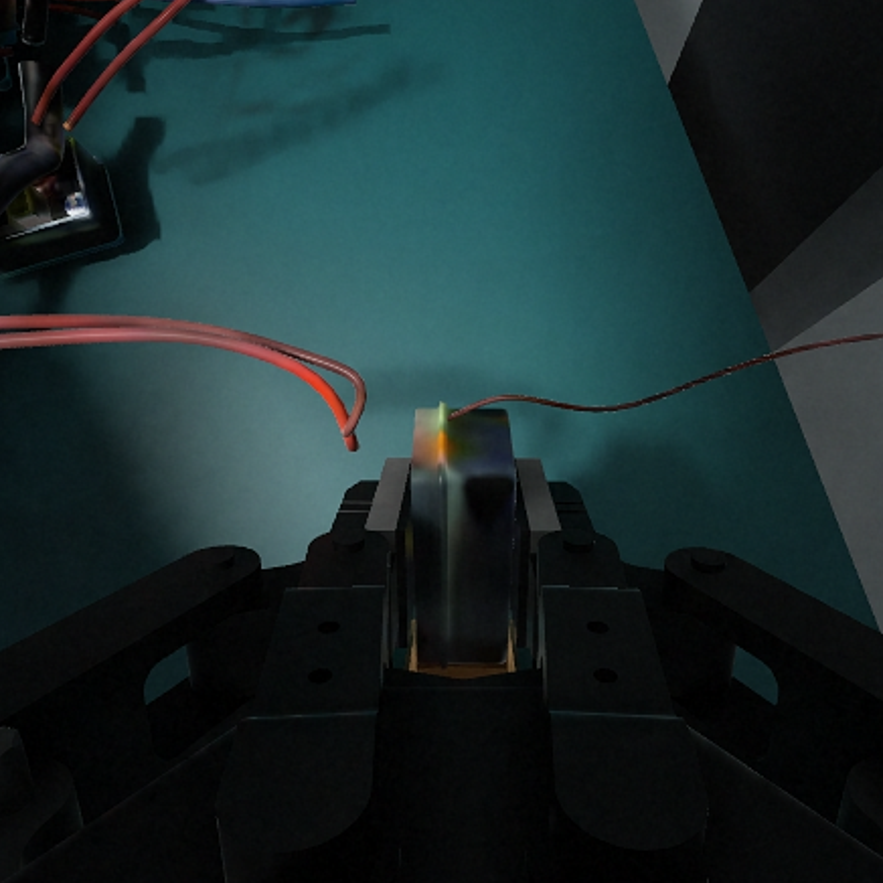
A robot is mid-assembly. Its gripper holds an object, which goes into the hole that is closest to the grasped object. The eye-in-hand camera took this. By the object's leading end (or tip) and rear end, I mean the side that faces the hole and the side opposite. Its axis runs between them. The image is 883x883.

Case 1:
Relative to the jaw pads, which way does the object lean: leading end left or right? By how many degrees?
0 degrees
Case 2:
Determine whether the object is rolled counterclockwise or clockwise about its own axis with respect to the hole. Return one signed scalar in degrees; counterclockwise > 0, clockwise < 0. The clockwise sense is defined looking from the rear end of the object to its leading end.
+1
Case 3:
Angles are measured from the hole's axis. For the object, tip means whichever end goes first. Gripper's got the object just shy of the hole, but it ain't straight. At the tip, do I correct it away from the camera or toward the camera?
Toward
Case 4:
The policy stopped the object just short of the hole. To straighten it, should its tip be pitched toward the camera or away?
Its tip should be pitched toward the camera.
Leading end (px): x=460, y=627
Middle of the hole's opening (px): x=462, y=650
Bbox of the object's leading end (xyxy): [418, 586, 504, 675]
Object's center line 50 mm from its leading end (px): x=461, y=420
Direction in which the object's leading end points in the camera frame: [-0.01, 0.83, 0.55]
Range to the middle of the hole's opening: 17.0 cm
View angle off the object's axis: 46 degrees
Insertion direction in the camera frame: [0.00, 0.97, 0.25]
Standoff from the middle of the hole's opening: 5.3 mm
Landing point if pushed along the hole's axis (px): x=460, y=650
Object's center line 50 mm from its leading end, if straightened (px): x=459, y=392
